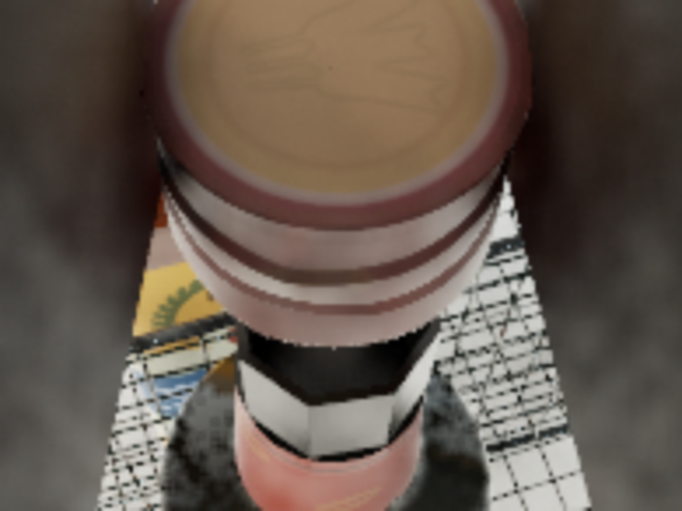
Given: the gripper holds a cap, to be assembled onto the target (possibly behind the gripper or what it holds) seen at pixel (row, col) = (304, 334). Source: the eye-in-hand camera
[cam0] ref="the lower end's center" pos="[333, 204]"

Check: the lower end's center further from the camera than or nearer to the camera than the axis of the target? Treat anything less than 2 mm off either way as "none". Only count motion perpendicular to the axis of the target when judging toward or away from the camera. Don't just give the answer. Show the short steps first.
Lower end at [333, 204], target at [334, 304]
Gap along the axis ≈ 29.3 mm
Pushed straight on, it lands at [329, 323]
Its miss has a component of 18.8 px nearer to the camera
Scale that way ≈ 7.42 px/mm
Offset = 18.8 / 7.42 = 2.5 mm
=> nearer
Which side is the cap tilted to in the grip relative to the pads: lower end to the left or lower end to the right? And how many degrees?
right, 1°
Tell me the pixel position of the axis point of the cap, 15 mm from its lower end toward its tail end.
[334, 119]
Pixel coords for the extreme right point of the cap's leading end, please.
[493, 209]
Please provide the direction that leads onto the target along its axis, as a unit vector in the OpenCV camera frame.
[-0.02, 0.45, 0.89]
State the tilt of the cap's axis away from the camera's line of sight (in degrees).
29°
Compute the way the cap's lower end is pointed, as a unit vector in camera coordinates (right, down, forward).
[-0.01, 0.44, 0.90]
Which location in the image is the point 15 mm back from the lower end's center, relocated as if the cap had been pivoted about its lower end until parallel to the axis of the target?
[335, 118]
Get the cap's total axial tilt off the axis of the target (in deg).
1°
